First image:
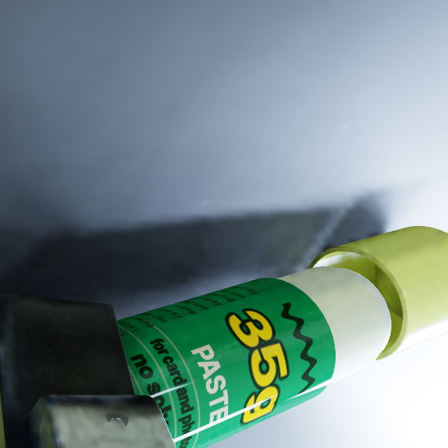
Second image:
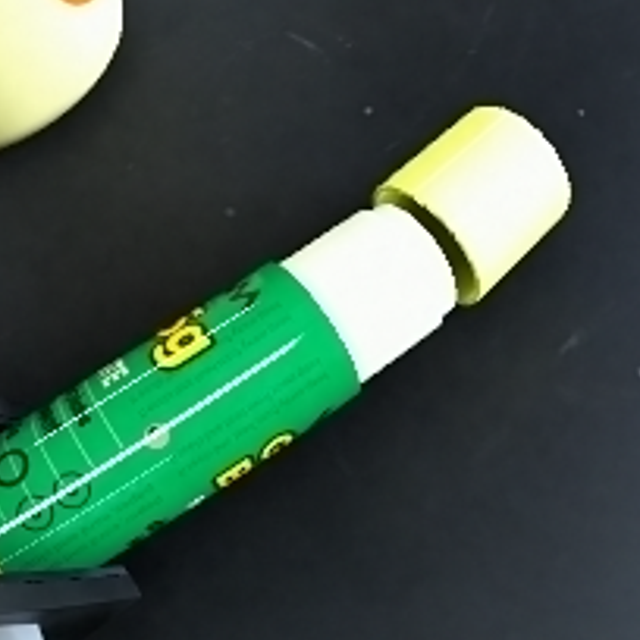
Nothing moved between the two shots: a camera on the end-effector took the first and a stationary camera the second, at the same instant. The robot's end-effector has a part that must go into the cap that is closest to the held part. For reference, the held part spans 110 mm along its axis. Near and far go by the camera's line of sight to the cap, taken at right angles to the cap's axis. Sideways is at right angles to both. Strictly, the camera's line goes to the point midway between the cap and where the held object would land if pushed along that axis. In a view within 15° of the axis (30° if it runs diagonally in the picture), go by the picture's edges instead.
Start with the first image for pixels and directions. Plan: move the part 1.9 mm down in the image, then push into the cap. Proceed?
Not yet. That move goes the wrong way. Tilt the part's back end 6 degrees away from the camera, pivoting on its leading end. Move the part 1.9 mm up in the image. Then push it straight in.
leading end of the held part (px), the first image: (343, 314)
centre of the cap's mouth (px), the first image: (350, 304)
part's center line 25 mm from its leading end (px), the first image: (277, 339)
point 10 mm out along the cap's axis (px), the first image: (322, 313)
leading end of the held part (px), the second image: (415, 257)
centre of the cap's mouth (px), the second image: (424, 247)
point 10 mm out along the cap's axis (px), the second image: (389, 278)
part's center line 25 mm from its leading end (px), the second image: (313, 328)
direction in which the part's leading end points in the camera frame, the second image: [0.82, -0.52, 0.22]
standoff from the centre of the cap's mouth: 3.7 mm
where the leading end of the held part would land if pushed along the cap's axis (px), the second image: (428, 246)
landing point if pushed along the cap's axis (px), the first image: (353, 311)
